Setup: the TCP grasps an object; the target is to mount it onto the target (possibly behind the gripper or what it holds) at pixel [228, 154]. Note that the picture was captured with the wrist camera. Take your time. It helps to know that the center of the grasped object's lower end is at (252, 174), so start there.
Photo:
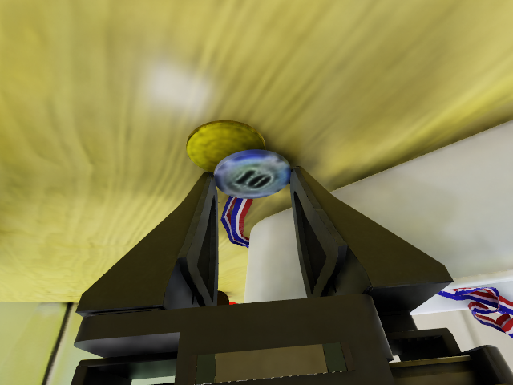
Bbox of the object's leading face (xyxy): [213, 148, 290, 194]
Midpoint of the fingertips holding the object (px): (252, 177)
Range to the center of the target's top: 12.4 cm
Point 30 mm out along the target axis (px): (228, 211)
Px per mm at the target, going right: 2.1
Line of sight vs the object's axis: 55 degrees
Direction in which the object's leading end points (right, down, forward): [-0.08, -0.85, 0.52]
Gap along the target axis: 1.4 mm
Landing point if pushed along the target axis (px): (252, 172)
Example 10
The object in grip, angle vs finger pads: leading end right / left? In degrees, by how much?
Hard to tell from this view: somewhere between 6 degrees left and 31 degrees right. A closer look or another angle would help.
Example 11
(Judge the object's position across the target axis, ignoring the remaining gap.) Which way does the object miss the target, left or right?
right
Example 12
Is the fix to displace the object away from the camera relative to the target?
No
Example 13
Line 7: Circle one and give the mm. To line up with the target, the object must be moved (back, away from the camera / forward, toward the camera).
Forward, toward the camera, 15.5 mm
